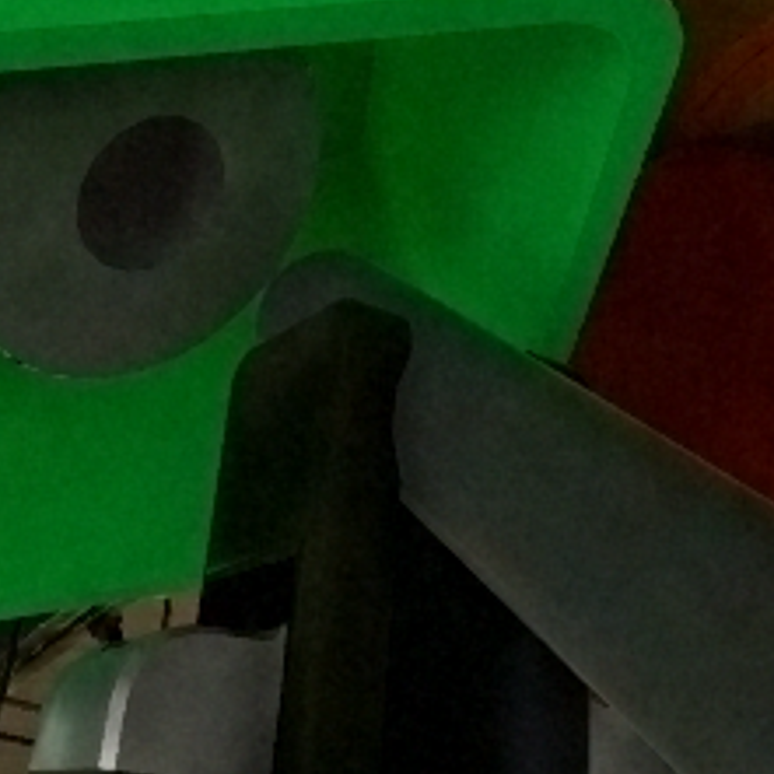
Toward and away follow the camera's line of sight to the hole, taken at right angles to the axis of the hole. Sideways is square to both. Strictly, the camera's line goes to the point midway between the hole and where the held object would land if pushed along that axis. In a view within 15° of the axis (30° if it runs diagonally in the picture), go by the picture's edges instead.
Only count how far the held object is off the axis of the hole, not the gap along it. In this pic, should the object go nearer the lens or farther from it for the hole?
Nearer
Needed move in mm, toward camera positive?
20.4 mm
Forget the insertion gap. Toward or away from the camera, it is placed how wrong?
Too far away from the camera
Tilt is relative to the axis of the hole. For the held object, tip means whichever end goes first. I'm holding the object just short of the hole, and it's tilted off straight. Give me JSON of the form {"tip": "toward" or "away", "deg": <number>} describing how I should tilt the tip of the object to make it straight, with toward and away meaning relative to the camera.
{"tip": "toward", "deg": 22.4}
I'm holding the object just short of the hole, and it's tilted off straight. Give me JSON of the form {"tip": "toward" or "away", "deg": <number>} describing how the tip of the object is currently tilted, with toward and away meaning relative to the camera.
{"tip": "away", "deg": 22.4}
